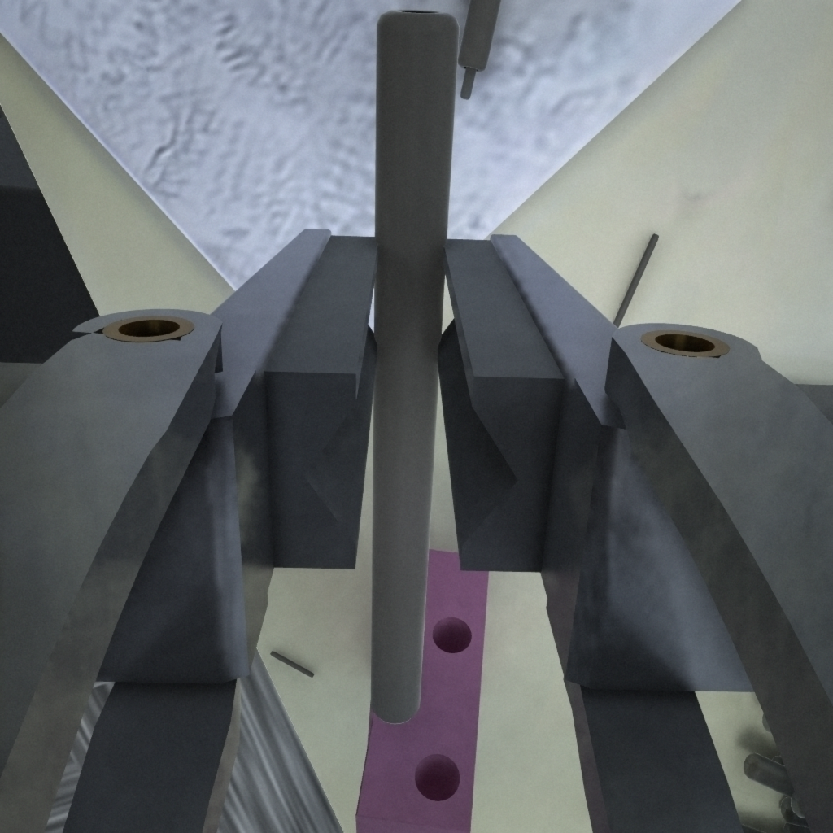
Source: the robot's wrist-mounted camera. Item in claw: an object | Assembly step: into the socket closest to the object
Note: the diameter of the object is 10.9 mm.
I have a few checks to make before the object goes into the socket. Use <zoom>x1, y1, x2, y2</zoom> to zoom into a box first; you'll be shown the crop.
<zoom>250, 523, 560, 833</zoom>
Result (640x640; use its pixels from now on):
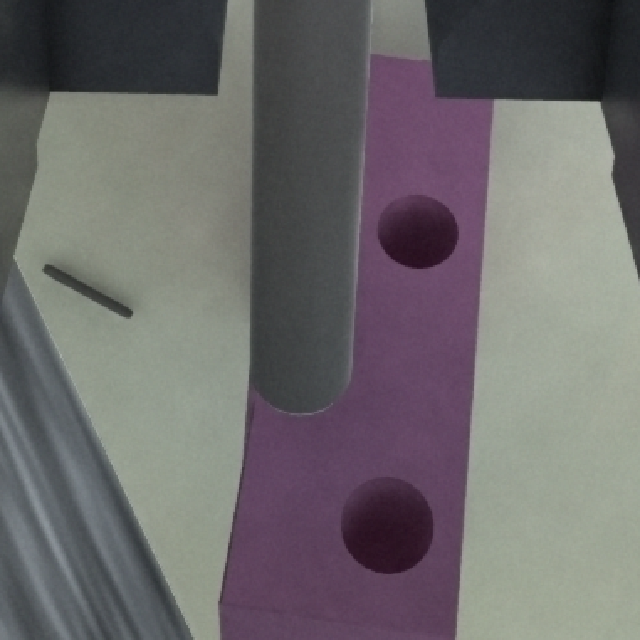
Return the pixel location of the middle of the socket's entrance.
[387, 524]
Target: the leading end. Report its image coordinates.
[300, 379]
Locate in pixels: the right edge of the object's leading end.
[350, 384]
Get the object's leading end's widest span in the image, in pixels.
101 px
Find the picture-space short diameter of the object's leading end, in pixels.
84 px
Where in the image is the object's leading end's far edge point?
[306, 338]
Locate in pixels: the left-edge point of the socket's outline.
[340, 518]
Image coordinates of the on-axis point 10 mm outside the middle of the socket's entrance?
[391, 496]
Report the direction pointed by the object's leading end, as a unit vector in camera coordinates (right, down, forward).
[-0.04, 0.86, 0.52]
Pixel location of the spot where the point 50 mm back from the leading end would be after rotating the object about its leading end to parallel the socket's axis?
[310, 129]
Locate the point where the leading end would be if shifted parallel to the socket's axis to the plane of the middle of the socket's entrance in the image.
[293, 548]
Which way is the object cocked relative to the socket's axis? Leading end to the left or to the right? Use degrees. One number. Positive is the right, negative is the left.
1
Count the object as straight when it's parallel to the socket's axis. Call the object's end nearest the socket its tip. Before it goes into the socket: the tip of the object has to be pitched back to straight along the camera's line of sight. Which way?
Away from the lens
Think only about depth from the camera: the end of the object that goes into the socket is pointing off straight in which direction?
Toward the camera
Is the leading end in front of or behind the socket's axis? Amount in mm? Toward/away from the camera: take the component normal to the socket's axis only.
in front, 4.5 mm
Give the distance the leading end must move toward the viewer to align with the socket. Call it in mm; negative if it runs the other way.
-4.5
